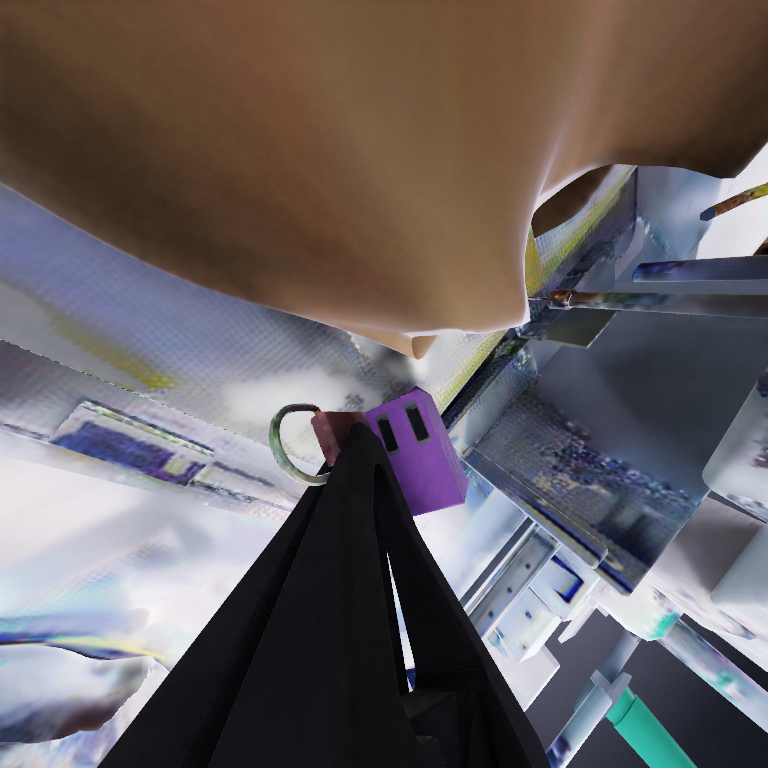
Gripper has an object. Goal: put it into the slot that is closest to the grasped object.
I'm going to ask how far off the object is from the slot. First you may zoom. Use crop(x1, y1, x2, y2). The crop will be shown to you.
crop(240, 330, 420, 510)
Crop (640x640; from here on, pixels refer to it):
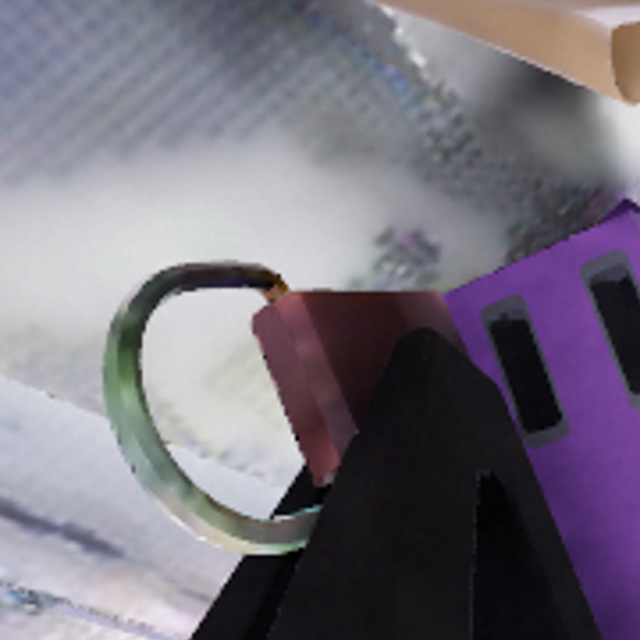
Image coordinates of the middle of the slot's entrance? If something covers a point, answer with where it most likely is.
[524, 369]
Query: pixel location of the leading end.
[453, 357]
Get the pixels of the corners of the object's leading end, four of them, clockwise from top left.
[408, 306], [441, 286], [501, 411], [466, 431]
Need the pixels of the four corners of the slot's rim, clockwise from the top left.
[486, 320], [521, 305], [564, 422], [526, 436]
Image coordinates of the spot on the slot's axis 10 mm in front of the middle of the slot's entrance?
[495, 375]
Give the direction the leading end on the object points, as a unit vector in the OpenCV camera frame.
[0.39, 0.10, 0.92]
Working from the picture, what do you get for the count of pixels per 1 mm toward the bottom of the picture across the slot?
7.3
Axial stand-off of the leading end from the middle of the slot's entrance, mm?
21.3 mm
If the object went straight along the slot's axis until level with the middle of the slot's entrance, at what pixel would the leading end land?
[523, 348]
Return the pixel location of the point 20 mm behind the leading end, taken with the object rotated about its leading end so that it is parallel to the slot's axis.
[356, 370]
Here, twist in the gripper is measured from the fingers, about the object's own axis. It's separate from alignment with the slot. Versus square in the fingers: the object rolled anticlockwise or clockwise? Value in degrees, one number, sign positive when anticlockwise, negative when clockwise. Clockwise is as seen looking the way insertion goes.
7
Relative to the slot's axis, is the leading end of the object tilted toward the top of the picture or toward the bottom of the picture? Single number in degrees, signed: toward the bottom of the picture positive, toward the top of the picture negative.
-1
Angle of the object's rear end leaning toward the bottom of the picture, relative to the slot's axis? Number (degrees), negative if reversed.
1
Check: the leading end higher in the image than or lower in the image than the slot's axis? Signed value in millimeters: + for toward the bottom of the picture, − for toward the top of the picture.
-3.0
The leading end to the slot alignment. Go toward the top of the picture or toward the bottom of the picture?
Down
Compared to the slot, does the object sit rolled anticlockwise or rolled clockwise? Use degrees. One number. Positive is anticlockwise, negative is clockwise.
7
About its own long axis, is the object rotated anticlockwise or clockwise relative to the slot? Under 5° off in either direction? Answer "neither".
Anticlockwise
